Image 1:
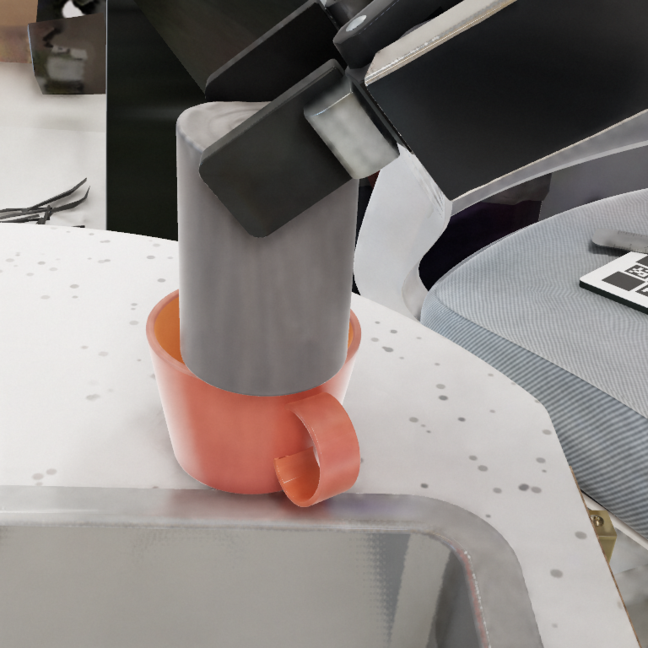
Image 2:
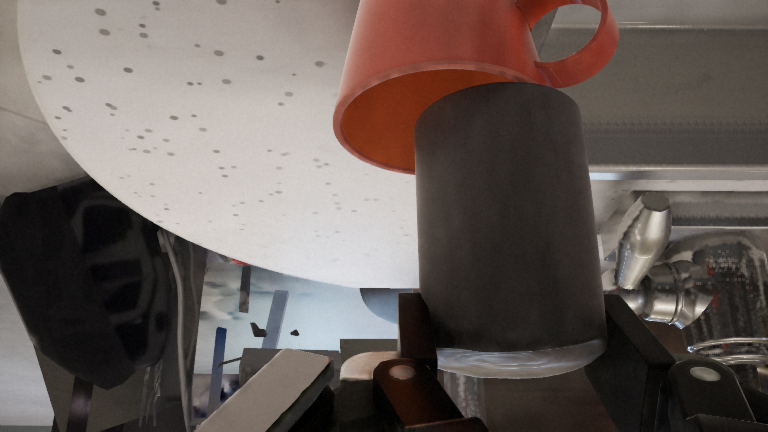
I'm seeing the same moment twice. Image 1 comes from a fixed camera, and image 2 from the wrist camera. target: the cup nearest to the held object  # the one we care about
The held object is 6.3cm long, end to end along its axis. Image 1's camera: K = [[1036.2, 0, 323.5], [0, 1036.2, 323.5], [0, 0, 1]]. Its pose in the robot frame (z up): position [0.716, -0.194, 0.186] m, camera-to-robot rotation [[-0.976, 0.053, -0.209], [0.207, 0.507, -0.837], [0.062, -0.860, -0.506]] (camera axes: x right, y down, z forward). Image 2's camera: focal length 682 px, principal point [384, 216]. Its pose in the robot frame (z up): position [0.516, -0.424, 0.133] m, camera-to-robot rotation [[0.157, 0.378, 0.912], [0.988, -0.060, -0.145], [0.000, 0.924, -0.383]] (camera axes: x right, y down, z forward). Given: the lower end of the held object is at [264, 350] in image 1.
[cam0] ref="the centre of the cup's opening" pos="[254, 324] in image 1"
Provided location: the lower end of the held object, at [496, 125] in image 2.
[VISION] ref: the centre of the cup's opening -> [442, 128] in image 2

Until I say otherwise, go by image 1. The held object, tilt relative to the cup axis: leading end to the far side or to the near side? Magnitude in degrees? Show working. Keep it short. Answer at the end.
If it were straight, the held object would be seen about 58° from end-on
It's seen about 57° from end-on
Its rear end leans 58 - 57 = 1° to the near side, so its leading end points to the far side
So: far side, 1°
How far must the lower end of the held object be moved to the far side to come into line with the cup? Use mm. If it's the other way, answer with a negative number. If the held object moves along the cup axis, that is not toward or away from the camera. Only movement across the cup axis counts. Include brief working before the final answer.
Image 1: leading end at [264, 350], cup at [254, 324]
Image 2: leading end at [496, 125], cup at [442, 128]
Let g be the gap along the axis, d the offset away from image 1's camera, and s the offset to the right in image 1
s ≈ 2.7 mm
In image 1 it looks -6.7 mm out along the axis: 0.86 g + 0.51 d = -6.7
In image 2 it looks 14.1 mm across the axis (right is positive): -0.99 d + 0.11 s = 14.1
Solving: g = 0.5 mm, d = -13.9 mm
So: +13.9
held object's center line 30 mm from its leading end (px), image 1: [266, 246]
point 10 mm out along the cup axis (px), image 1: [255, 291]
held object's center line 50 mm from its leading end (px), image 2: [511, 312]
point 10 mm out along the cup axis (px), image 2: [443, 162]
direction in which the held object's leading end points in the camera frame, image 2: [-0.01, -0.93, 0.38]
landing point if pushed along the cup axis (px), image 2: [496, 124]
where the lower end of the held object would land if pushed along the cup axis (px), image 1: [263, 351]
